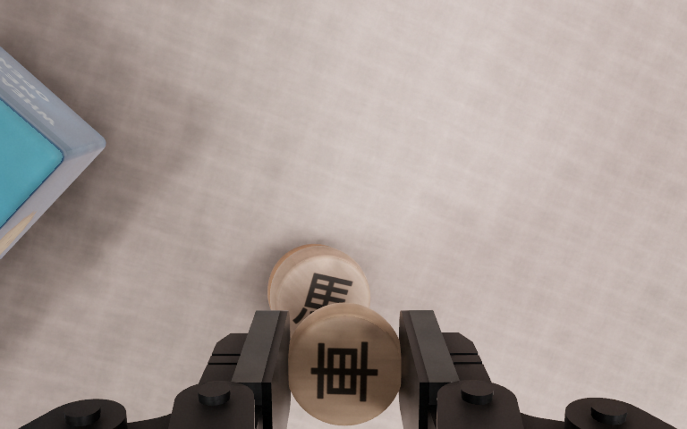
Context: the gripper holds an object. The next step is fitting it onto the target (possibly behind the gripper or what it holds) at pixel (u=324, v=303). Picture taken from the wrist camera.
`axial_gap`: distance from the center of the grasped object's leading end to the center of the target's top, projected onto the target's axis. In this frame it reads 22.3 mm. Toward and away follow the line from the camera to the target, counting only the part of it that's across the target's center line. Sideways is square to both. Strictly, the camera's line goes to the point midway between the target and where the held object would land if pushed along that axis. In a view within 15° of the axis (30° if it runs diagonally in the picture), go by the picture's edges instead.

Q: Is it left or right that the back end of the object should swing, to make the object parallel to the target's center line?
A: Right
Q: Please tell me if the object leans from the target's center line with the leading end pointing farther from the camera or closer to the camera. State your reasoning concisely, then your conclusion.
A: Leading end at (344, 355)
10 mm back along its center line: (344, 370)
If it were straight, that would be at (355, 374)
The difference has a component of 7.7 px closer to the camera
At about 4.34 px/mm, that's 7.7 / 4.34 = 1.8 mm
Its back end leans asin(1.8 / 10) = 10° that way, so its leading end points farther from the camera
Answer: Farther
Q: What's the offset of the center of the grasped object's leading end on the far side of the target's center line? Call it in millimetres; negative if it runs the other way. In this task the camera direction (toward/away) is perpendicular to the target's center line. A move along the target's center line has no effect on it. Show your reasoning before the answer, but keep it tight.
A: Leading end at (344, 355), target at (324, 303)
Gap along the axis ≈ 22.3 mm
Pushed straight on, it lands at (325, 319)
Its miss has a component of 15.1 px farther from the camera
Scale that way ≈ 3.73 px/mm
Offset = 15.1 / 3.73 = 4.0 mm
Answer: 4.0
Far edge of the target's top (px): (346, 342)
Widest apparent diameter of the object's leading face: 111 px
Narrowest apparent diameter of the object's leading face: 106 px
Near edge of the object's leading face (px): (319, 306)
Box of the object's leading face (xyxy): [289, 301, 399, 407]
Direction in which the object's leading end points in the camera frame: [0.00, -0.14, 0.99]
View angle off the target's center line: 22°
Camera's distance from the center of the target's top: 18.6 cm
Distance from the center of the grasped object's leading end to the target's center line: 4.4 mm
